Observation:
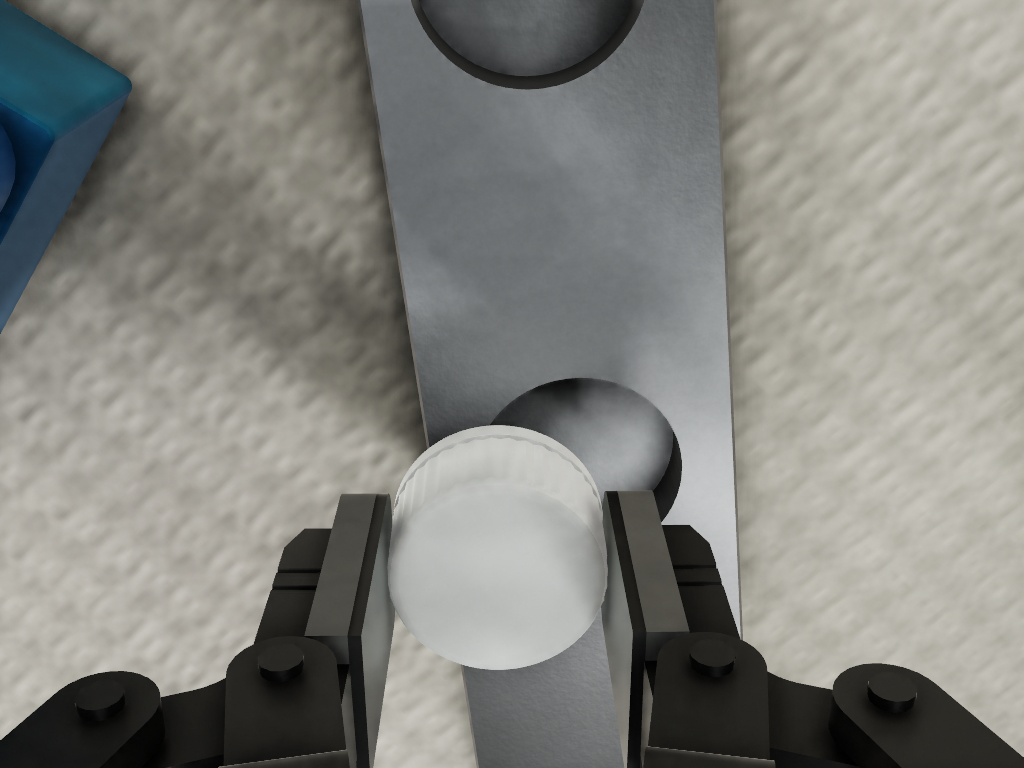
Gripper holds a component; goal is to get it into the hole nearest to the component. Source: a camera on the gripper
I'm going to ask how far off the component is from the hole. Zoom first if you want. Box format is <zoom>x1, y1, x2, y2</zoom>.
<zoom>200, 198, 770, 768</zoom>
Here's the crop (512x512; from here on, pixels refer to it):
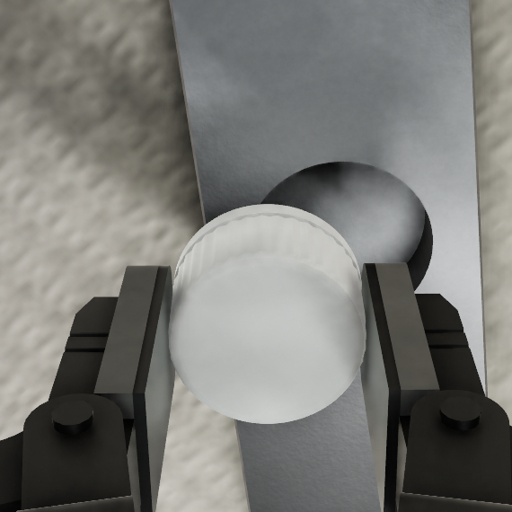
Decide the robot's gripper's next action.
Shift the component 13 mm to the right and 3 mm toward the viewer. Then push it straight in.
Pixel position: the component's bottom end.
x=267, y=288
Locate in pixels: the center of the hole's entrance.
x=340, y=246
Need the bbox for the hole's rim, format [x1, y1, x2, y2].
[248, 162, 432, 325]
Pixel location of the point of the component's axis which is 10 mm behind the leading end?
x=267, y=318
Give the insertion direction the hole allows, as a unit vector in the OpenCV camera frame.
[-0.01, -0.40, 0.92]
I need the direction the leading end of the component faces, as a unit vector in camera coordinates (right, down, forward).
[-0.01, -0.38, 0.92]
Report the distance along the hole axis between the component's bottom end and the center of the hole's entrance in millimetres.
9 mm
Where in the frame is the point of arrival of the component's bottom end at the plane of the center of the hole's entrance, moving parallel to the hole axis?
x=267, y=263
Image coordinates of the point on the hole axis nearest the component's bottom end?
x=343, y=270
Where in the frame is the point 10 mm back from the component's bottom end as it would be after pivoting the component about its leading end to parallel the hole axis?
x=267, y=319
